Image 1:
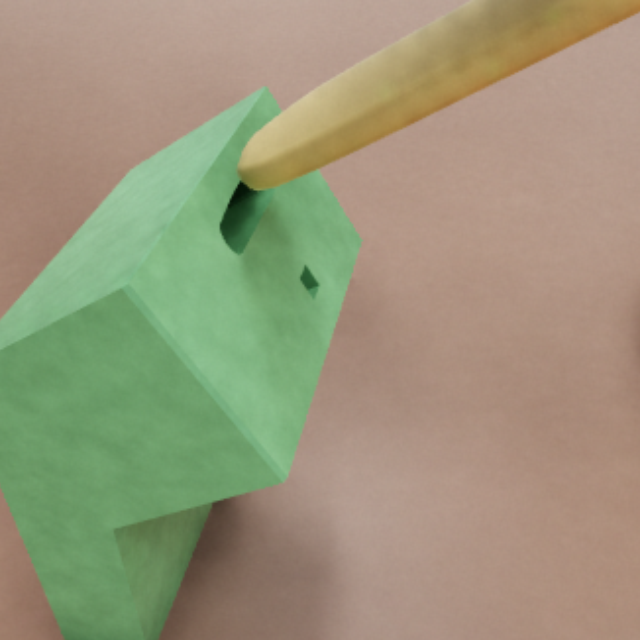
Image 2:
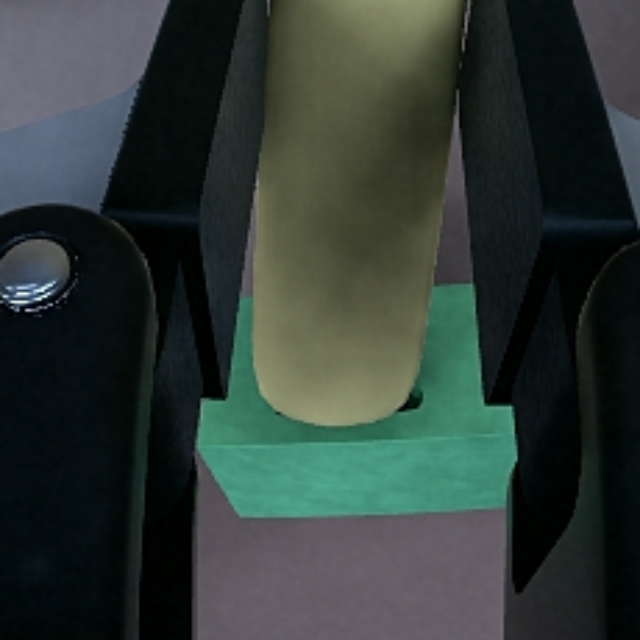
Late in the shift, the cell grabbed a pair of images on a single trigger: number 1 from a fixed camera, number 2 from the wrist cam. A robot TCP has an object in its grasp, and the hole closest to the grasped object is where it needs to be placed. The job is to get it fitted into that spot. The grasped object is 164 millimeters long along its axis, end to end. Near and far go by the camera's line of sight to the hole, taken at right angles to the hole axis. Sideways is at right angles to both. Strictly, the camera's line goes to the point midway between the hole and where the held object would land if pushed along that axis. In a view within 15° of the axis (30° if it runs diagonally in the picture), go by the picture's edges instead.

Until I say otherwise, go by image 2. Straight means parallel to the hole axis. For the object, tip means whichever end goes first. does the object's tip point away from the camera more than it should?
yes
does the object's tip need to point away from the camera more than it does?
no
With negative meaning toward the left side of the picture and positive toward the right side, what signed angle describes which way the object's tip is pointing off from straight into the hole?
-10.3°
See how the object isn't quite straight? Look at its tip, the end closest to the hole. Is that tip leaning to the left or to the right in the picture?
Left
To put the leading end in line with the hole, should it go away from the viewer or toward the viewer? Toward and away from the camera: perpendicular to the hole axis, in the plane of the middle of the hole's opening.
Away
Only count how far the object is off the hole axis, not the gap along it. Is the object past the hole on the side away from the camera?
No
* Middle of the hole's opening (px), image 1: (252, 197)
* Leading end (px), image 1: (251, 155)
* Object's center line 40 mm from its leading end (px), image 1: (525, 11)
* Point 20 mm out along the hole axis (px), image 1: (375, 131)
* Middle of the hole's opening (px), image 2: (347, 402)
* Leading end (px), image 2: (331, 419)
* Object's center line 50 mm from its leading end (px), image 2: (350, 218)
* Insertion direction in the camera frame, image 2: [0.10, 0.71, 0.70]
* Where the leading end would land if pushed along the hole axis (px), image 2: (333, 426)
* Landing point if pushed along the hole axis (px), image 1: (237, 163)
